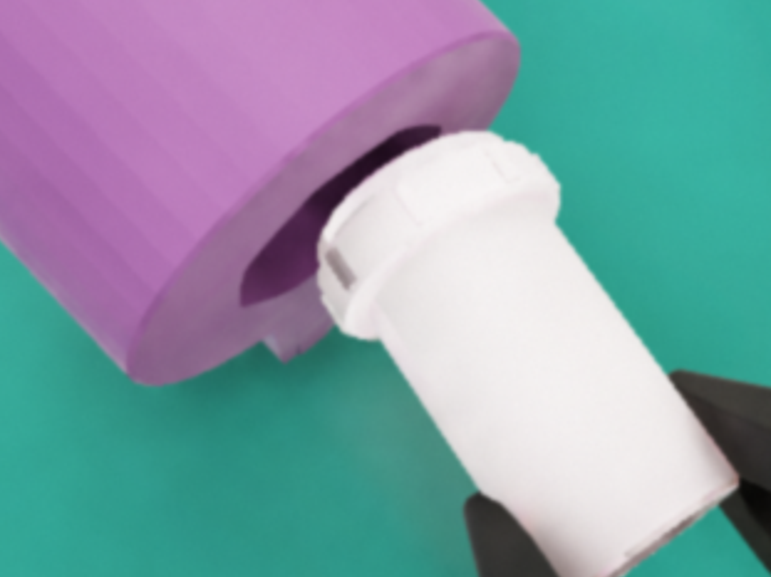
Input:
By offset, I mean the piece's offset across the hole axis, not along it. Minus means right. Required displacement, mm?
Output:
7.2 mm
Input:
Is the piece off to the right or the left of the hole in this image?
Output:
The right
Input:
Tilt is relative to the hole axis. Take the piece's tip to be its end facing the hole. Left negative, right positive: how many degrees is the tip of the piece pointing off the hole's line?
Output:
9°
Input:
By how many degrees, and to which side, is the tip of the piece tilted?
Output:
9° to the right
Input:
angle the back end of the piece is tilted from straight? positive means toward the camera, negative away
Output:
+12°
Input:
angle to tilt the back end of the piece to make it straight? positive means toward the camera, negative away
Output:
-12°
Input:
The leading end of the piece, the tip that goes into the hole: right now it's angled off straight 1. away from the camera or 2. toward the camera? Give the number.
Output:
1
